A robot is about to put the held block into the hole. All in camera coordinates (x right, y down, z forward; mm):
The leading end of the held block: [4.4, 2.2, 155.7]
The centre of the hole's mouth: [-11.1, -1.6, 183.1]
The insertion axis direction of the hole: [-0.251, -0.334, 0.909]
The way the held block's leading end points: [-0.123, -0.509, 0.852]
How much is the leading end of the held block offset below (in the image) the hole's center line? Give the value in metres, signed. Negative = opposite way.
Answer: -0.006

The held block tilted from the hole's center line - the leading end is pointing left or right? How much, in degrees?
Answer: Right, 7°

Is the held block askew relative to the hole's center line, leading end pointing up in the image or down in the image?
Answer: Up

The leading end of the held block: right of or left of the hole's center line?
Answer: Right
